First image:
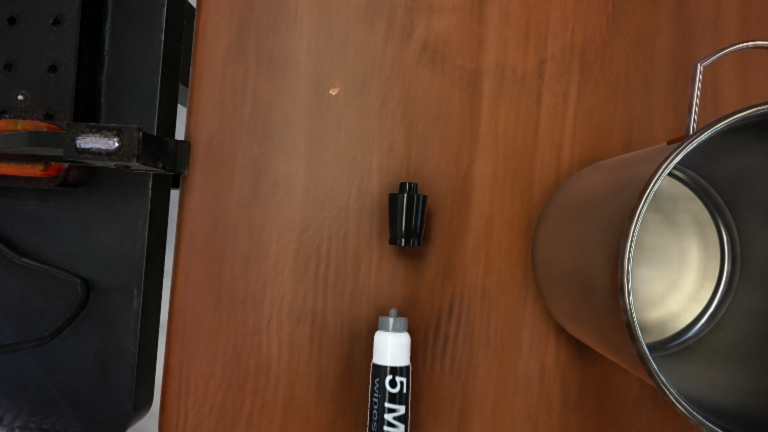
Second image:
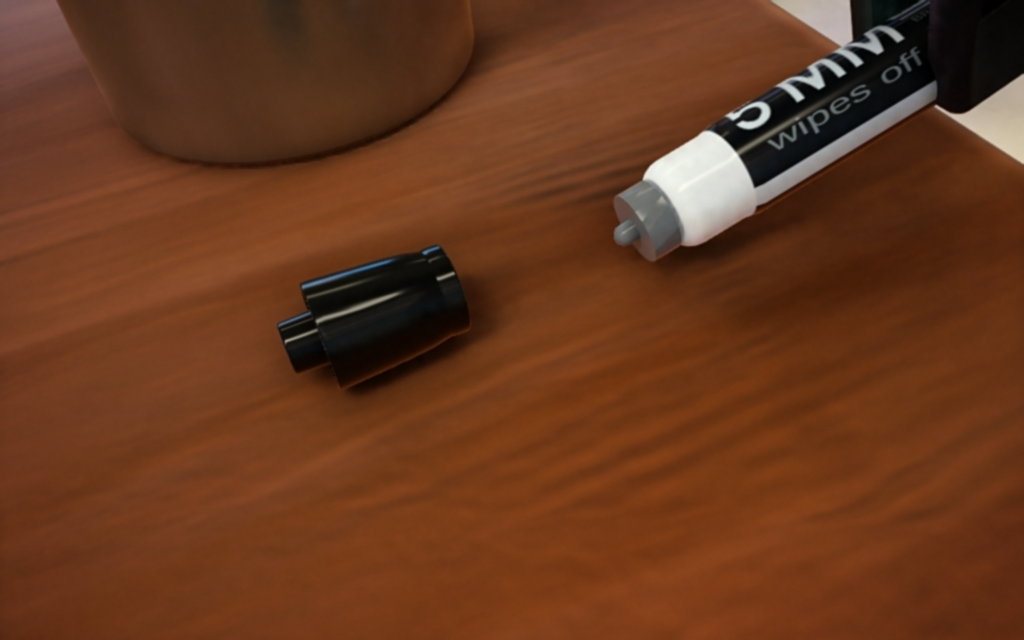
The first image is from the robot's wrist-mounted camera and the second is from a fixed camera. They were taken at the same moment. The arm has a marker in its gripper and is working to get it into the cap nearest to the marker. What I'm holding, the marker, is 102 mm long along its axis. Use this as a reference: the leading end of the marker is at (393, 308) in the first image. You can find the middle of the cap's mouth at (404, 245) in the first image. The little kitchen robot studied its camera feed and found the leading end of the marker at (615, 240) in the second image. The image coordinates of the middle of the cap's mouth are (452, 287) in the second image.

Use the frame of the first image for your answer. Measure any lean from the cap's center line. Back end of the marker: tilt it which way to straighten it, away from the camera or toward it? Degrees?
Away from the camera, 13.5°

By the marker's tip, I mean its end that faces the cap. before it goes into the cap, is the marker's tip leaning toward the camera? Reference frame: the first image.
no

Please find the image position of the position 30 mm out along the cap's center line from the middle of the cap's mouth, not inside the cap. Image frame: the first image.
(400, 310)

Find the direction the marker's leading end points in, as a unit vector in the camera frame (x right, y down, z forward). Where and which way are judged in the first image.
[0.05, -0.97, 0.24]

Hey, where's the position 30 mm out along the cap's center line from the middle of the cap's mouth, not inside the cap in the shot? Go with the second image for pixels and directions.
(610, 228)

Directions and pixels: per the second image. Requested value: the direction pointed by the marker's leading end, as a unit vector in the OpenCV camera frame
[-0.85, 0.51, -0.08]

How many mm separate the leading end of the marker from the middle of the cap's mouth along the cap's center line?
29 mm

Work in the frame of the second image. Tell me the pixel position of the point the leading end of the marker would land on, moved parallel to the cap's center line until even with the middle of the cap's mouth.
(460, 299)

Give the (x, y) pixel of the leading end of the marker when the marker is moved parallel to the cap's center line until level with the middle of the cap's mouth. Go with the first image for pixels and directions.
(397, 244)

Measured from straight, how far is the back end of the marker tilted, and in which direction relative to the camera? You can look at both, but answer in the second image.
9.0°, toward the camera

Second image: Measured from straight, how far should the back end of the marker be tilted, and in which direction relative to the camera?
9.0°, away from the camera
